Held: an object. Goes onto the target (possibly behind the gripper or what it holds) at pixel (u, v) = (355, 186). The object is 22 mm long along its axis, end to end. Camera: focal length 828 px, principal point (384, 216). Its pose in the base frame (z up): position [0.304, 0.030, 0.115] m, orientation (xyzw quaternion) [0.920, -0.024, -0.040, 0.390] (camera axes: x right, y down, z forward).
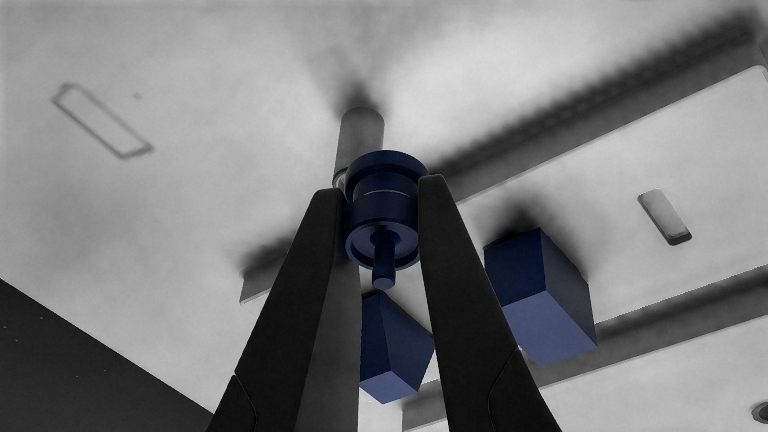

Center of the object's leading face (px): (387, 179)
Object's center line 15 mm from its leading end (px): (384, 246)
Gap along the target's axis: 2.0 mm
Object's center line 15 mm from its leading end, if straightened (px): (382, 244)
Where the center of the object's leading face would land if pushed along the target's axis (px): (388, 171)
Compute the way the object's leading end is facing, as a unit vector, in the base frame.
[-0.02, 0.04, -1.00]
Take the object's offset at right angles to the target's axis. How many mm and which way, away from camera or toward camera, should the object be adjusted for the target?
4.3 mm away from the camera.
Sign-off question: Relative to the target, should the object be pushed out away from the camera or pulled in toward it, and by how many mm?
Out away from the camera, 4.3 mm
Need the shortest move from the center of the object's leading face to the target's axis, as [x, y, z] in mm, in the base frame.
[-5.9, -3.4, 0.0]
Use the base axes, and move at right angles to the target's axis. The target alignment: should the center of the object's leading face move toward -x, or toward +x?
-x
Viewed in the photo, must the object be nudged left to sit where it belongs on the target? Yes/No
Yes
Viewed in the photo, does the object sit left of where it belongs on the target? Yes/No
No
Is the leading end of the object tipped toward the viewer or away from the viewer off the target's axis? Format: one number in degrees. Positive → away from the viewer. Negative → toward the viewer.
-2
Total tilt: 3°
